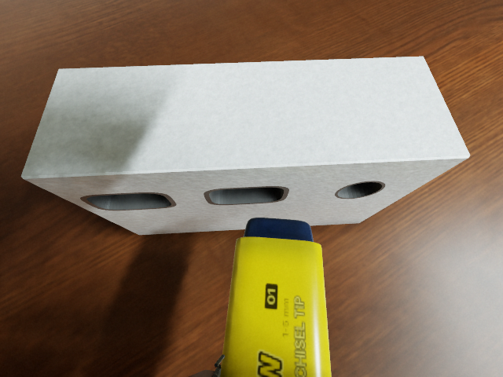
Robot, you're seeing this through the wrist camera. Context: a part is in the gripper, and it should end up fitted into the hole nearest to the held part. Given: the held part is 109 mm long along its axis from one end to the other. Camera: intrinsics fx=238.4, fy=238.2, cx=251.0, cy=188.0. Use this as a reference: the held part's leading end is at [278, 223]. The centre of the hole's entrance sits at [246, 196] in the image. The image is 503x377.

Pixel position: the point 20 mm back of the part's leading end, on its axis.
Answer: [276, 294]
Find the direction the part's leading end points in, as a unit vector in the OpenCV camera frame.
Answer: [0.08, -0.85, 0.52]
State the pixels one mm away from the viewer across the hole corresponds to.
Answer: 1.0
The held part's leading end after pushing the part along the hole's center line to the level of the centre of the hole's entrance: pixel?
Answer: [274, 186]
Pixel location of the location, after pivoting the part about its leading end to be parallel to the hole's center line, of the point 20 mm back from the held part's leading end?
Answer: [285, 295]
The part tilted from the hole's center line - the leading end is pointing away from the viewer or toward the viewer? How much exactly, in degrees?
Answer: 9.5 degrees away
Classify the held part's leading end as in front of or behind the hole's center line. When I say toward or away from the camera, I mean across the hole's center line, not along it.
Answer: In front
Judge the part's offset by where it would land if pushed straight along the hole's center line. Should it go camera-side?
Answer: No.
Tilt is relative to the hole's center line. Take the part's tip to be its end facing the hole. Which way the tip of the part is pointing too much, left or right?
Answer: It points too much to the right.
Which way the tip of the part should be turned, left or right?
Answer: It should be turned to the left.
